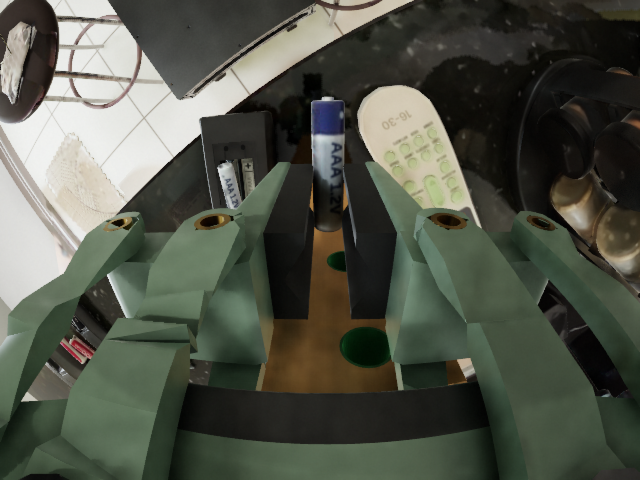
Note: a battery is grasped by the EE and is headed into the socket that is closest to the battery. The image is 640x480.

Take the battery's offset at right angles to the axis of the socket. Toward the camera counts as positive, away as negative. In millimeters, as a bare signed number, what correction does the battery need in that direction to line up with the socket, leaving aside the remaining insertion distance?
2
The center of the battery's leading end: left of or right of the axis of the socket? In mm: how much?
Left, 7 mm
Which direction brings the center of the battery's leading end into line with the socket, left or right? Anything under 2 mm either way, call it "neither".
Right
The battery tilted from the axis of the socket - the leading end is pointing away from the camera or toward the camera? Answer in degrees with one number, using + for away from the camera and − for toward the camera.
0
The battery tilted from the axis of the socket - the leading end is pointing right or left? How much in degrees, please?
0°
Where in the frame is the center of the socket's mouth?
(346, 260)
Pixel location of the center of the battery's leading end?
(328, 227)
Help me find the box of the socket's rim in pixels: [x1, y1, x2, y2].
[328, 251, 364, 270]
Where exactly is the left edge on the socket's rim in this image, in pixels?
(328, 260)
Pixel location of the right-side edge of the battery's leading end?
(342, 227)
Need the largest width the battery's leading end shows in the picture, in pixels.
29 px
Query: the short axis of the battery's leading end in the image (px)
13 px
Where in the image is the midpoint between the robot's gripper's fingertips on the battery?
(328, 196)
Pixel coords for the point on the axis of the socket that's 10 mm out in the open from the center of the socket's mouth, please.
(347, 236)
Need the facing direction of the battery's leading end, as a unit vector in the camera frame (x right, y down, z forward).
[0.01, 0.87, 0.49]
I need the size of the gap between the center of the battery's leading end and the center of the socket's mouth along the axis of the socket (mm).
13 mm
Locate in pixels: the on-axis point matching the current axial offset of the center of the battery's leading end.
(348, 230)
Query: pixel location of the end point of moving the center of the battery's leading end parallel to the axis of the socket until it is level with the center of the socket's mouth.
(328, 257)
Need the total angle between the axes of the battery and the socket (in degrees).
0°
